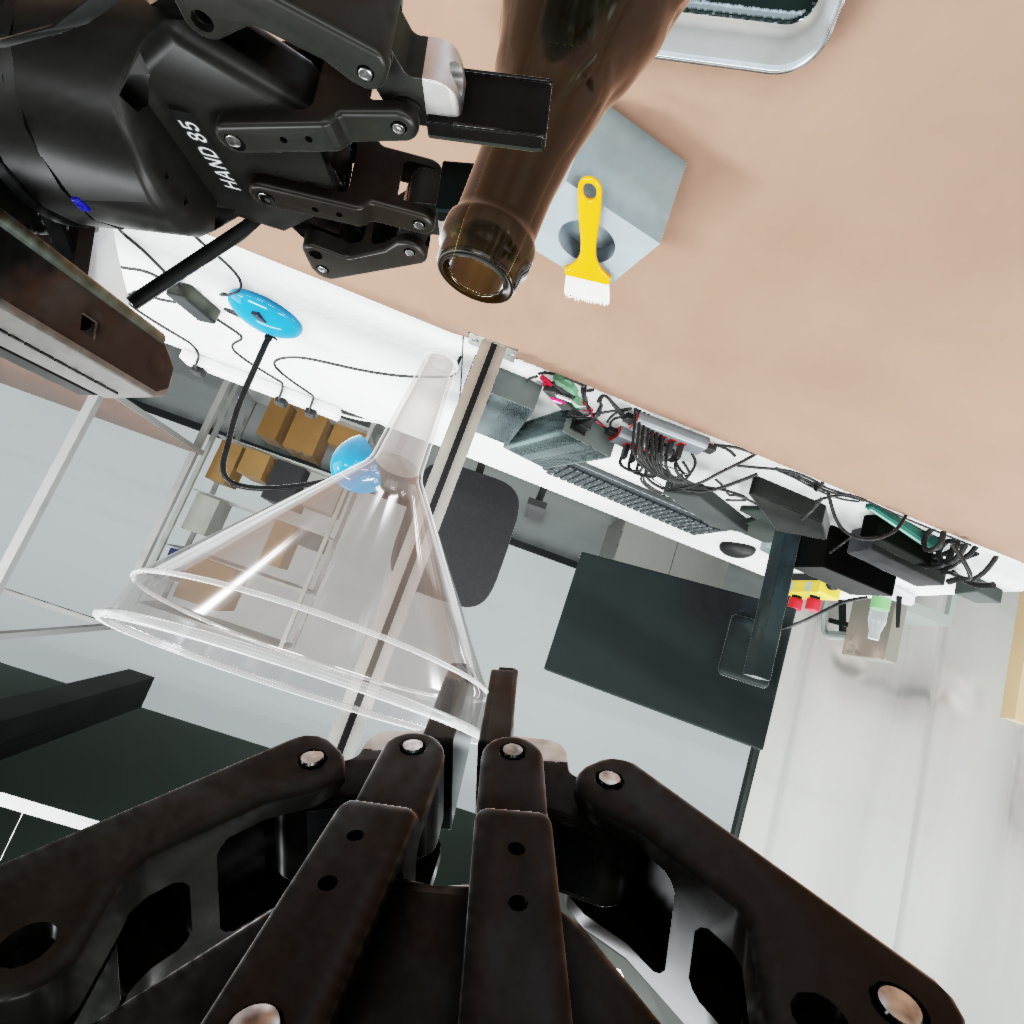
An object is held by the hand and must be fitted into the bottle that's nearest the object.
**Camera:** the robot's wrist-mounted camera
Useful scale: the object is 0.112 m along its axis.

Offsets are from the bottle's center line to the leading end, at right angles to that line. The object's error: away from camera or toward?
Away from the camera.
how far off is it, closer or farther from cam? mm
farther, 3.0 mm
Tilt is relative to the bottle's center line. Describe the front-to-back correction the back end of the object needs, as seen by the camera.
Leaning away from the camera
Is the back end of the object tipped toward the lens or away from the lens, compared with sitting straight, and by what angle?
Toward the lens, 14°
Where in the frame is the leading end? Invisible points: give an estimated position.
(441, 360)
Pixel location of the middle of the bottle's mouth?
(475, 278)
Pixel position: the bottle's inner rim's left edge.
(448, 264)
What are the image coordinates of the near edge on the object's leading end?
(446, 349)
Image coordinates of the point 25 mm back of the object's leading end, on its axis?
(416, 419)
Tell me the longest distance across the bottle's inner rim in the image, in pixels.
60
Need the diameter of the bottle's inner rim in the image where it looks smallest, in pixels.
31
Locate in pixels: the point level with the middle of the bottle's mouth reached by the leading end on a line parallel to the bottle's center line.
(473, 282)
